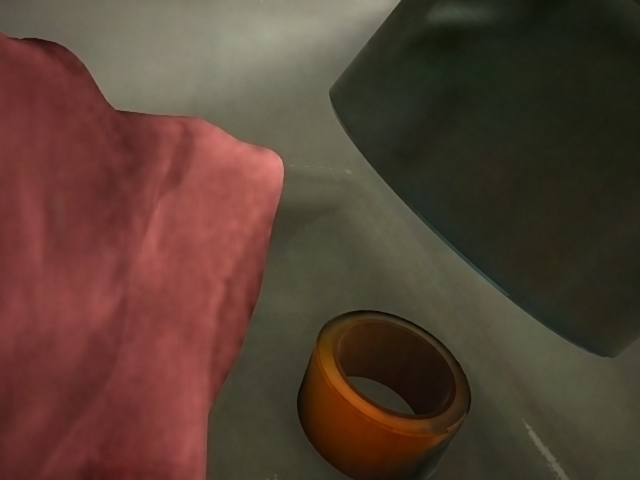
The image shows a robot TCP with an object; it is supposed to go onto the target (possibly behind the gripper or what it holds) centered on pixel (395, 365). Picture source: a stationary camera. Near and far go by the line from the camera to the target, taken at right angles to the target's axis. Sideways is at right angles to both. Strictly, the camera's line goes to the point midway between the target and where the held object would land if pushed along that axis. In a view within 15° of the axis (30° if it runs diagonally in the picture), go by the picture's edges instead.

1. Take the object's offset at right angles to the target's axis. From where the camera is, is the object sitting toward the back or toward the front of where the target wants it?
front
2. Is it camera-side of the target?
Yes.
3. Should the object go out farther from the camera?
Yes
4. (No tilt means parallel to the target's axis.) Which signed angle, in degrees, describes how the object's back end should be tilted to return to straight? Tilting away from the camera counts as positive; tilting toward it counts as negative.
-15°
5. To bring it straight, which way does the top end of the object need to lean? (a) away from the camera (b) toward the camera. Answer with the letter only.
b
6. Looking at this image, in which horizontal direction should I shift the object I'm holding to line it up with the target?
To the left.
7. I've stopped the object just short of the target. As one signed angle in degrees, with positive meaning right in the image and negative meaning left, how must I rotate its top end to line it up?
-20°
